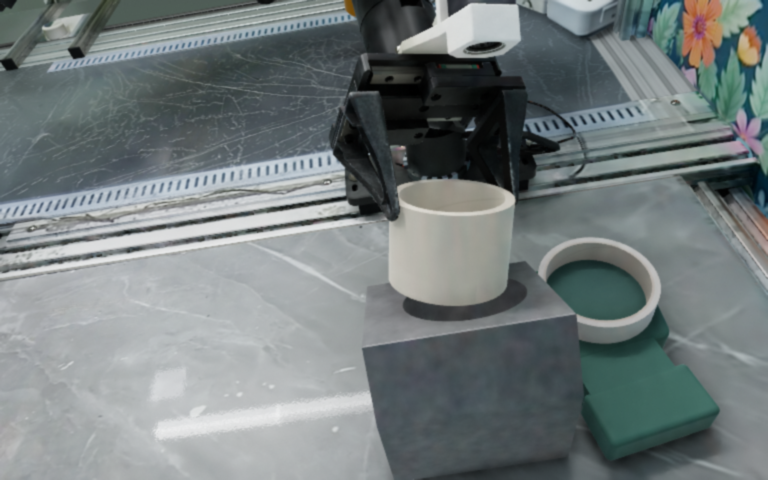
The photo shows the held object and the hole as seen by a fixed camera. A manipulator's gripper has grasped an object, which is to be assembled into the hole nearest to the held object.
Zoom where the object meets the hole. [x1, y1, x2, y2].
[290, 120, 590, 420]
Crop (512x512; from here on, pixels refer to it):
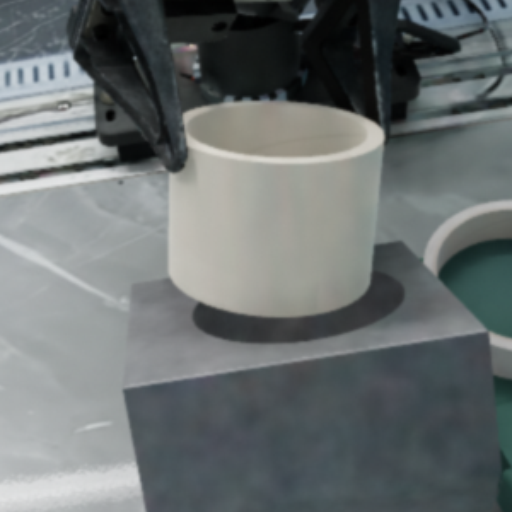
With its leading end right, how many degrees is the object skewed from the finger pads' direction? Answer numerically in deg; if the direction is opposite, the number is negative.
1.4
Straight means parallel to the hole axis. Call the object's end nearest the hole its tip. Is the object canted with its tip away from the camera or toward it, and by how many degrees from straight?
Tip away from the camera, 7.7°
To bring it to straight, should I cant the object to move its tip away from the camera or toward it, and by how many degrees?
Tip toward the camera, 7.7°
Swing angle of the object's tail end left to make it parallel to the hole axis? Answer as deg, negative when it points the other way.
10.3
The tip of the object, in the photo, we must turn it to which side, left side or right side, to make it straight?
right
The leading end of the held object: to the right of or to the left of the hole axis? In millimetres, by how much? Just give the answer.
9.2 mm left
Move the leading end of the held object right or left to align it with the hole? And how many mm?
9.2 mm right
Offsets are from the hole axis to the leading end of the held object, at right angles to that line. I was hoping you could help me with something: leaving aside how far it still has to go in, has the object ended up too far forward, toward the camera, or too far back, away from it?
back
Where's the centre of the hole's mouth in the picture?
(296, 301)
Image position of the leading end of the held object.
(268, 269)
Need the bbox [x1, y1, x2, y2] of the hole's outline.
[192, 266, 404, 343]
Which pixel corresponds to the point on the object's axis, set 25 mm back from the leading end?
(271, 211)
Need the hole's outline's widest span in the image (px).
214
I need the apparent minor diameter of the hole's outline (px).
74
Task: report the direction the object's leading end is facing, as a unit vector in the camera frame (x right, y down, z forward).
[-0.01, 0.93, 0.37]
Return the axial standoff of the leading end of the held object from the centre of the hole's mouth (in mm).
12.1
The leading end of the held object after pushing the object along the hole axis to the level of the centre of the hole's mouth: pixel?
(272, 297)
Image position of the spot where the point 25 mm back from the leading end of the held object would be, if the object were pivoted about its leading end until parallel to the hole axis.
(259, 209)
